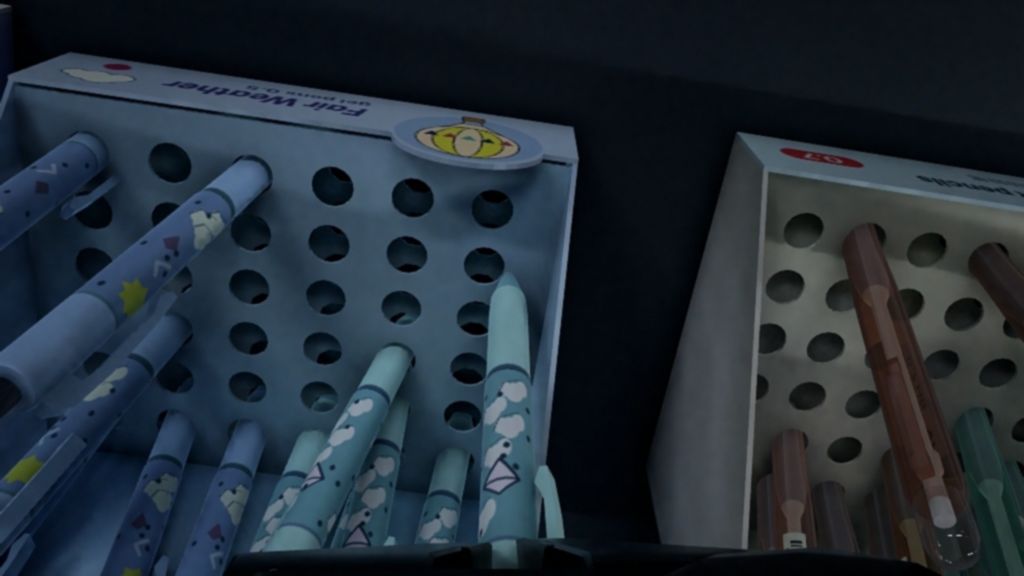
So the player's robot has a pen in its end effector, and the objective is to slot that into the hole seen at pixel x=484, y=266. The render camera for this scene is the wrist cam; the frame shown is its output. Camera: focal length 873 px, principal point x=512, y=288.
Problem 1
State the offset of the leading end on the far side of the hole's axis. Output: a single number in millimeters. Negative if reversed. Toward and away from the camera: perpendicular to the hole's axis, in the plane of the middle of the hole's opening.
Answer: 1.6

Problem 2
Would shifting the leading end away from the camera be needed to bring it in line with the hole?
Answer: No

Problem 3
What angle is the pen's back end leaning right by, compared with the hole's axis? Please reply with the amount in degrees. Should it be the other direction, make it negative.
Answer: 1

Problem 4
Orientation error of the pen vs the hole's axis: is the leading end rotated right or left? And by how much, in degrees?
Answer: Left, 1 degree

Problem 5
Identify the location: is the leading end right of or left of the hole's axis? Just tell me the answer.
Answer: Right

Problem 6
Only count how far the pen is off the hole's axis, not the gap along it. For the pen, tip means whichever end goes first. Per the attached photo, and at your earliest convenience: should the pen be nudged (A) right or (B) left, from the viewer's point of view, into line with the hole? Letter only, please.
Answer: B

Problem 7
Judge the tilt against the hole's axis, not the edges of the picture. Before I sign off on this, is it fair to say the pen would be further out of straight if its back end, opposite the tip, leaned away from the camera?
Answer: Yes

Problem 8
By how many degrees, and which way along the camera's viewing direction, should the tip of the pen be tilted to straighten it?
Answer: 6° away from the camera
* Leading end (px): x=508, y=274
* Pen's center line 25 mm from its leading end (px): x=508, y=323
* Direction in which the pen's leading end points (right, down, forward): [0.00, -0.51, 0.86]
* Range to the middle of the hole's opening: 24.8 cm
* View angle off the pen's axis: 30 degrees
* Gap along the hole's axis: 1.7 mm
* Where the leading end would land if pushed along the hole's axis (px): x=508, y=272
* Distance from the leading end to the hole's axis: 7.1 mm
